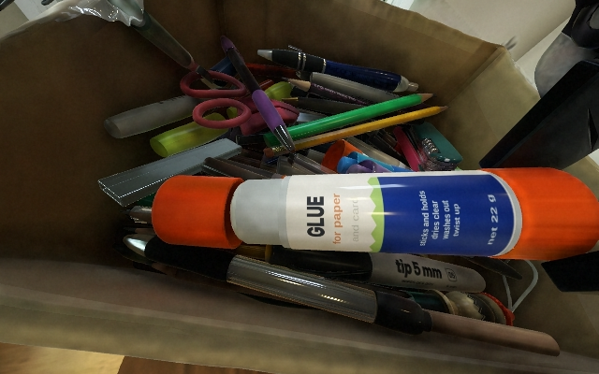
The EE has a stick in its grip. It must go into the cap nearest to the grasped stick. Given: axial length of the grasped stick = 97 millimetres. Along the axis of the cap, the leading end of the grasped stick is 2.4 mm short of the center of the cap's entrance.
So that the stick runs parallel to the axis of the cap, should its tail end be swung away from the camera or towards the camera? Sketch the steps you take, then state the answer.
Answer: Leading end at (243, 211)
50 mm back along its center line: (380, 208)
If it were straight, that would be at (375, 215)
The difference has a component of 6.2 px towards the camera
At about 0.99 px/mm, that's 6.2 / 0.99 = 6.3 mm
Its tail end leans asin(6.3 / 50) = 7° that way, so its leading end points away from the camera
Answer: away
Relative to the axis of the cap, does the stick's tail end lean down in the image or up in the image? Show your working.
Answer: Leading end at (243, 211)
50 mm back along its center line: (380, 208)
If it were straight, that would be at (375, 215)
The difference has a component of 7.5 px up in the image
At about 2.85 px/mm, that's 7.5 / 2.85 = 2.6 mm
Its tail end leans asin(2.6 / 50) = 3° that way, so its leading end points down in the image
Answer: up
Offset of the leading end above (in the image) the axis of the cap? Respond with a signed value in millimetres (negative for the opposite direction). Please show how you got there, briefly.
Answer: Leading end at (243, 211), cap at (239, 212)
Gap along the axis ≈ 2.4 mm
Pushed straight in, it lands at (237, 210)
Its miss has a component of 1.4 px up in the image
Scale that way ≈ 2.57 px/mm
Offset = 1.4 / 2.57 = 0.5 mm
Answer: 0.5
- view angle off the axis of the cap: 68°
